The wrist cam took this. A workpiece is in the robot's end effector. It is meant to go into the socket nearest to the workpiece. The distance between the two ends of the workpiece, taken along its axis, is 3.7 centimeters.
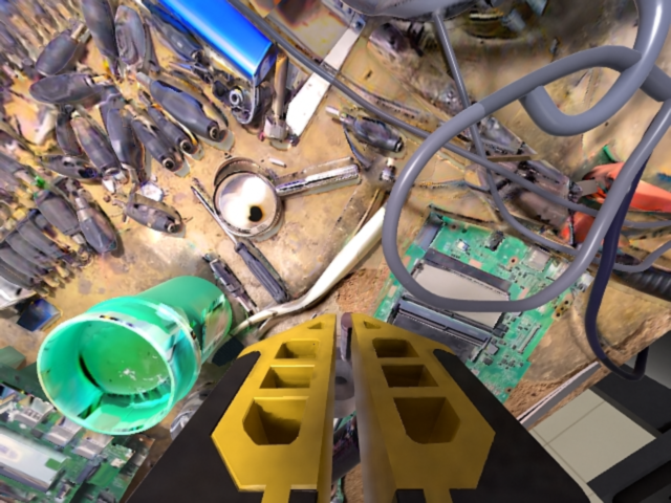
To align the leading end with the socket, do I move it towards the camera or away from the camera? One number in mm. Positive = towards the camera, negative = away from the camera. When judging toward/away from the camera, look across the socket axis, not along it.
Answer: +2.6
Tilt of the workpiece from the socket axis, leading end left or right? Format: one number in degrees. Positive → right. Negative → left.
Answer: +1
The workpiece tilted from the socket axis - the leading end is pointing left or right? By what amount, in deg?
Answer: right, 1°
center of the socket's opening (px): (339, 371)
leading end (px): (347, 361)
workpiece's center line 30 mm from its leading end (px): (349, 328)
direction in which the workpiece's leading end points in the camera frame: [0.01, 0.74, 0.67]
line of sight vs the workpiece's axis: 23°
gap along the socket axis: 6.8 mm
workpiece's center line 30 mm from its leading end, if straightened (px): (350, 328)
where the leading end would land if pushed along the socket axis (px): (346, 366)
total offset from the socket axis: 4.3 mm
